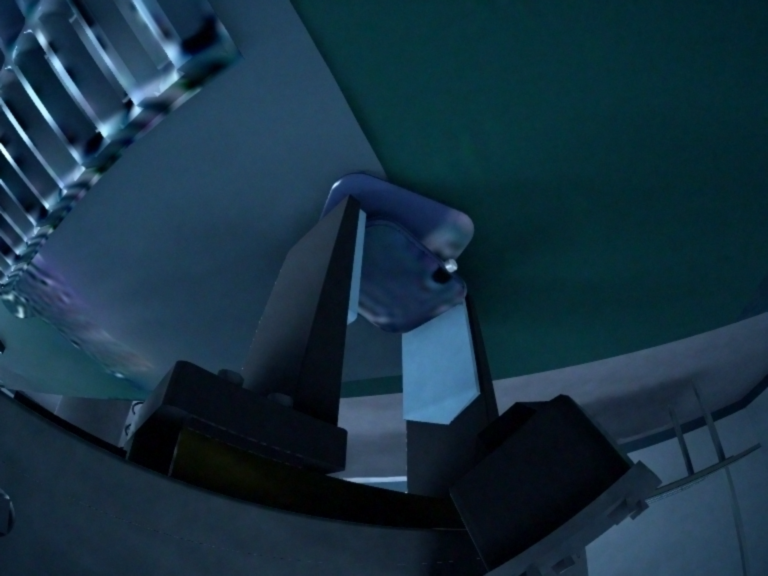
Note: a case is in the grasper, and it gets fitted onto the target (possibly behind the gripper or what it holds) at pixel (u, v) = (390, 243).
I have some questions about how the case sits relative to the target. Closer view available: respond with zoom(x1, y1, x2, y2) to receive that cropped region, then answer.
zoom(260, 90, 570, 400)
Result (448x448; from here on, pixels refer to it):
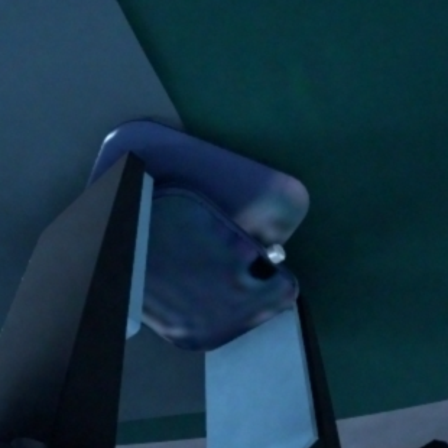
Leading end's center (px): (192, 266)
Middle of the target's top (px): (188, 221)
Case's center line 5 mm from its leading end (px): (192, 282)
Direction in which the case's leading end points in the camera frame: [0.02, -0.72, 0.69]

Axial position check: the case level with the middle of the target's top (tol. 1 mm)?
No
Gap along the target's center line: 4.0 mm
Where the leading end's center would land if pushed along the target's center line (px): (192, 253)
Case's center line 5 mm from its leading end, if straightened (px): (192, 282)

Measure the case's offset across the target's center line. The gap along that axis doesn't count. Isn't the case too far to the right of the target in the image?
Yes

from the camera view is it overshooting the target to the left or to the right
to the right

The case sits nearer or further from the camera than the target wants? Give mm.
Further, 9.7 mm.

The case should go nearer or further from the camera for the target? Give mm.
Nearer, 9.7 mm.
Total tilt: 1°
